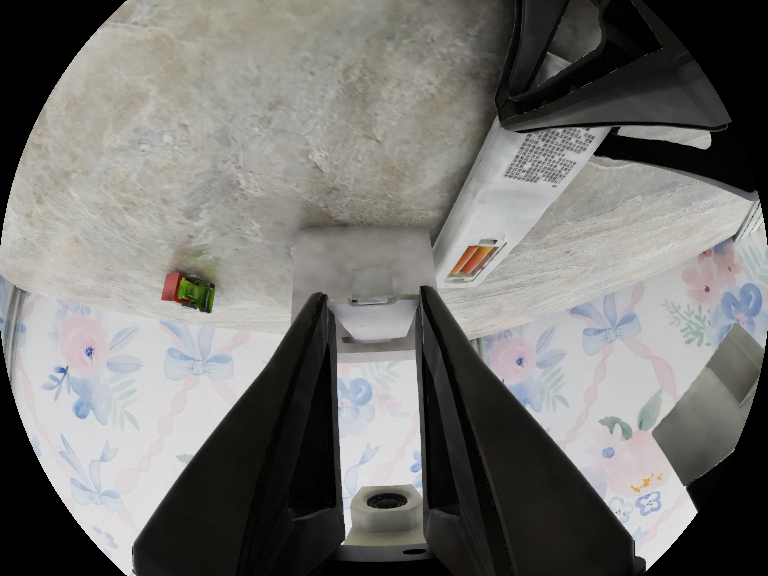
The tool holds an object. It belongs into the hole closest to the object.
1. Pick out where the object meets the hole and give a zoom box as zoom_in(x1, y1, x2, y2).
zoom_in(330, 240, 470, 380)
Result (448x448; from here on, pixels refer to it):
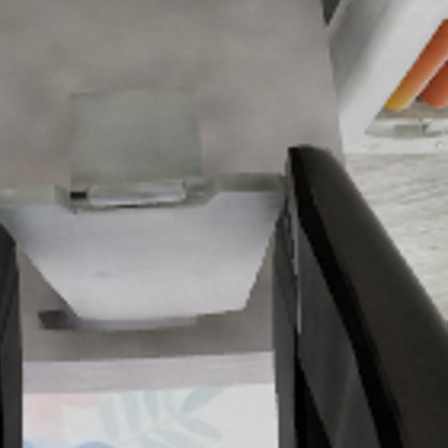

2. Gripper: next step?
Swing the object's tail end 6° right, pivoting on its leading end. Move the object 6.4 mm left and 0.9 mm up in the image. Then push it straight in.

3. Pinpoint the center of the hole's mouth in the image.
(117, 318)

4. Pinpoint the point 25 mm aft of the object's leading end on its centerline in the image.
(154, 276)

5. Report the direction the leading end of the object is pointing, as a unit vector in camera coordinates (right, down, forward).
[0.02, 0.34, 0.94]

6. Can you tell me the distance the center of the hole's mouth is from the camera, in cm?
14.1 cm

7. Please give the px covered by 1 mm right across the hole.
6.1

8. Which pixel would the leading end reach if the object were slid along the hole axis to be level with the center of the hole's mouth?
(155, 324)

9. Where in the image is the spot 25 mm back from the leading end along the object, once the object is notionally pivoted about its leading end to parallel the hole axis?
(175, 273)

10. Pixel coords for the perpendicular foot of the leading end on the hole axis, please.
(118, 303)
